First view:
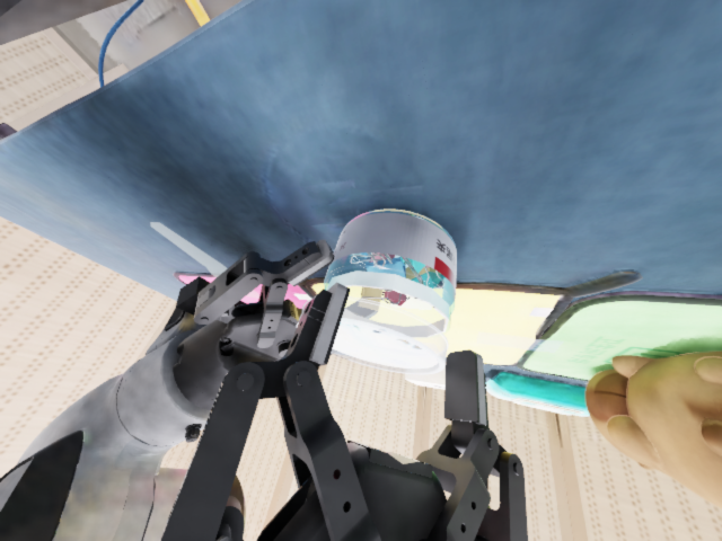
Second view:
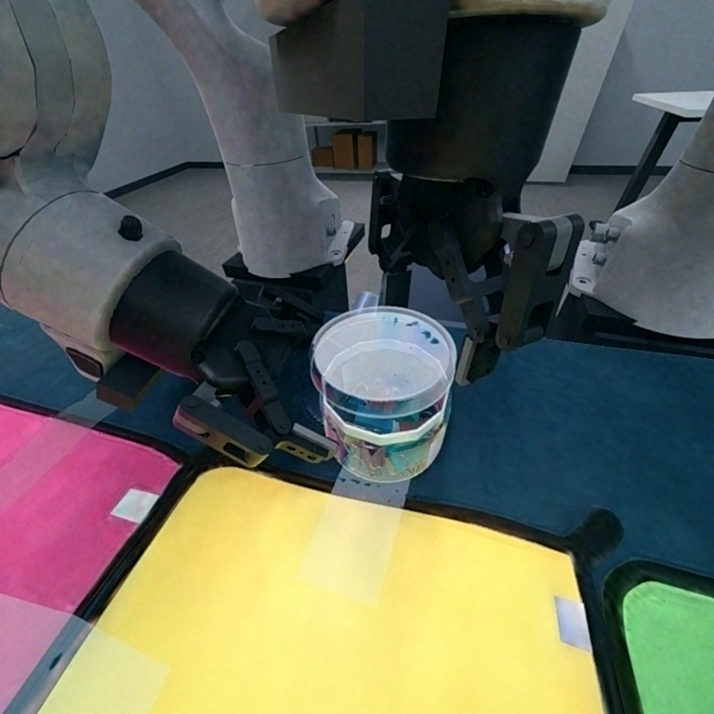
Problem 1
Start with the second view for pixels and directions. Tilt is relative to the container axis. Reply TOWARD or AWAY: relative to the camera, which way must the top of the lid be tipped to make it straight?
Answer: TOWARD

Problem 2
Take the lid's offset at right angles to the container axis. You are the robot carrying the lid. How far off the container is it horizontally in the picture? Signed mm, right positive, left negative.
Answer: -3.0 mm

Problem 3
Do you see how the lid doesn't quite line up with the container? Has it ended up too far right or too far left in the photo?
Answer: It's ended up too far left.

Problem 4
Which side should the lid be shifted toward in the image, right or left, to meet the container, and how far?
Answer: Right, 3.0 mm

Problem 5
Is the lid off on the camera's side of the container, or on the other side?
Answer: the other side
